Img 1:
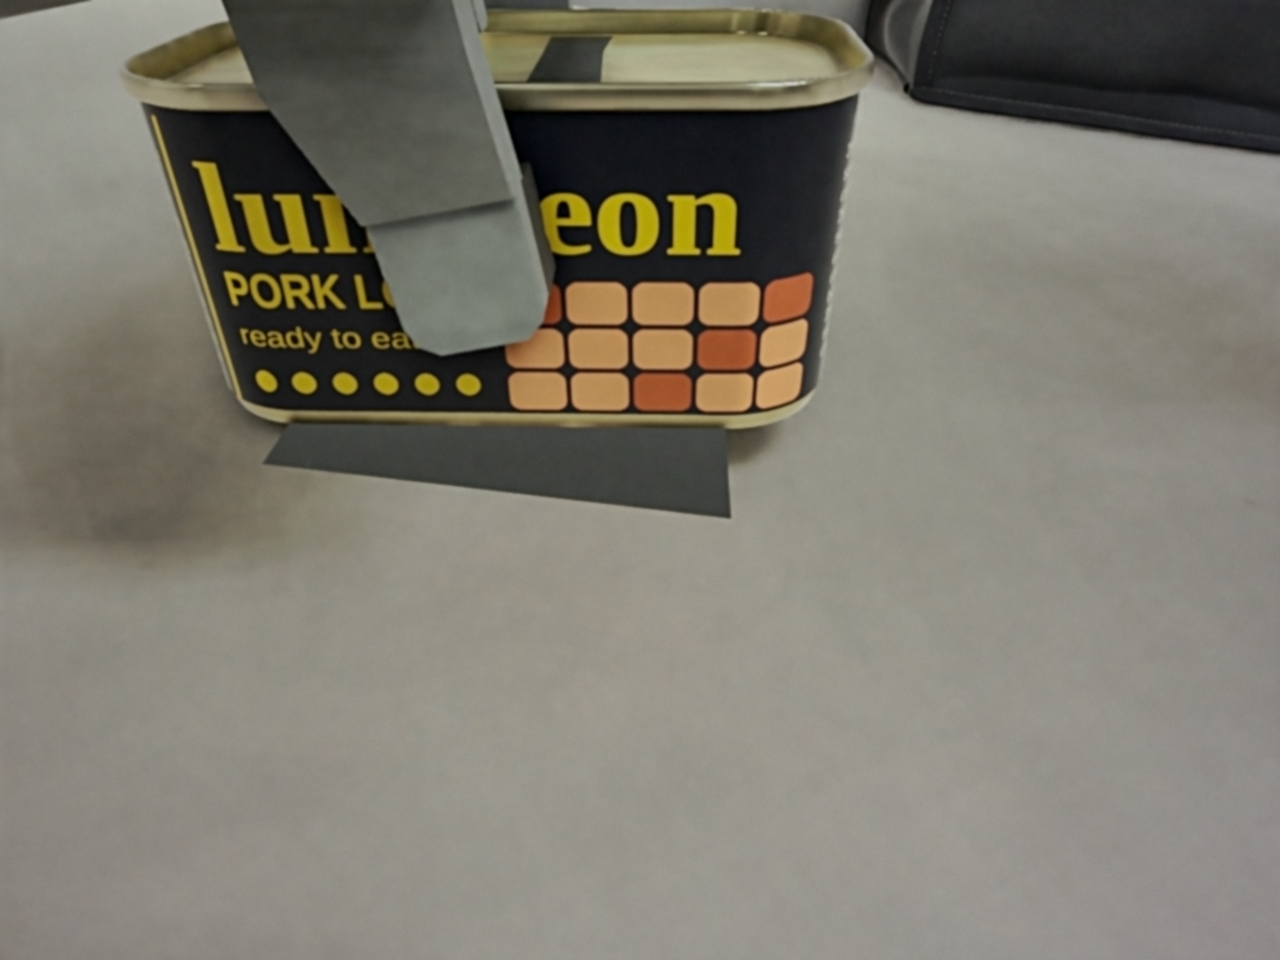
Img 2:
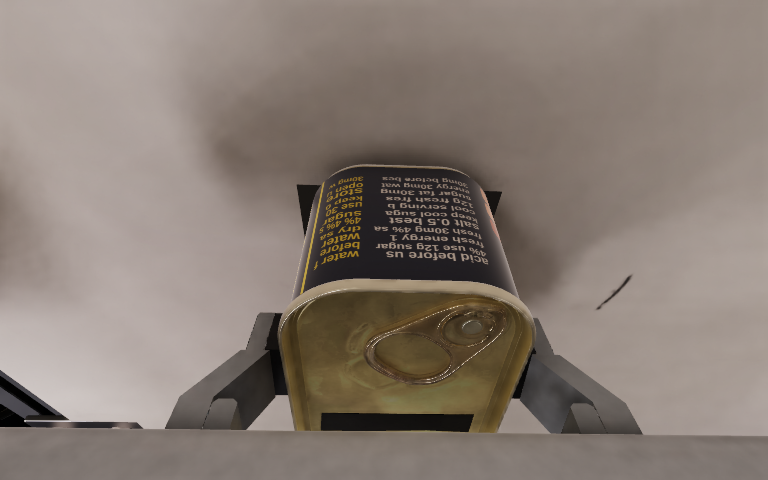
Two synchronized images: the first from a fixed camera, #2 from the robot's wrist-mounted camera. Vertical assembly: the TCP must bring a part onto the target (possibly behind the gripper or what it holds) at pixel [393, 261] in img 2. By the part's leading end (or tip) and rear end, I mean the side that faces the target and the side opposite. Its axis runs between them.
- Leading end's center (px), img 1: (534, 357)
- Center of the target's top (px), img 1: (527, 393)
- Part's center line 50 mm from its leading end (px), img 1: (508, 42)
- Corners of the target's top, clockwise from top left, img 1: (372, 295), (721, 342), (734, 524), (259, 463)
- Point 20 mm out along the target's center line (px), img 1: (534, 288)
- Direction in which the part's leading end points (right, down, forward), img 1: [0.01, 0.82, 0.57]
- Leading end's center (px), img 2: (394, 278)
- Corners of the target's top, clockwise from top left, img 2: (296, 183), (503, 190), (461, 316), (313, 313)
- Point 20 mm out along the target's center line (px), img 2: (393, 310)
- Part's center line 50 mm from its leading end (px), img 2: (398, 416)
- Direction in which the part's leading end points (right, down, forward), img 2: [0.00, -0.66, 0.75]
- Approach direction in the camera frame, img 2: [0.00, -0.76, 0.65]
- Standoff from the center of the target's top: 7.0 mm
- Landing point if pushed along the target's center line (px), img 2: (393, 262)
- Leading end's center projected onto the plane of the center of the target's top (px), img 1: (531, 393)
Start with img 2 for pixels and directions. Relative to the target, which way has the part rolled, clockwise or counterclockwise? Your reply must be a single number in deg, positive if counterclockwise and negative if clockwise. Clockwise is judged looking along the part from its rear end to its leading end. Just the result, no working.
0
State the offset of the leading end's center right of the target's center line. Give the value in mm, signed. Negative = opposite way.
+0.3
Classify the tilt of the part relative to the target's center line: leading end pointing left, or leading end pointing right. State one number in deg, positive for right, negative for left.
-1
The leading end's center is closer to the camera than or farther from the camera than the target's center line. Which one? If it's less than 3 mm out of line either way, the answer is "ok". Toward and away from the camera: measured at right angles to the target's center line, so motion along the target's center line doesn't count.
ok
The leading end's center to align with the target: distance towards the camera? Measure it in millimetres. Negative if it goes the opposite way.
+0.7
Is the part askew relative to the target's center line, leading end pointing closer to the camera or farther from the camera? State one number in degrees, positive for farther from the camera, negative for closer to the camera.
+8
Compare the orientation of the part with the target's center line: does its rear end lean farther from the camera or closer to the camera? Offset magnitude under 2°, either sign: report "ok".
Closer
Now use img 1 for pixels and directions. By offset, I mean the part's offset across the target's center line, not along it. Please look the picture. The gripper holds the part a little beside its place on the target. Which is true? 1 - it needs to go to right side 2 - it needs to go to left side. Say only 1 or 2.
2
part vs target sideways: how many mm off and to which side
0.7 mm, right
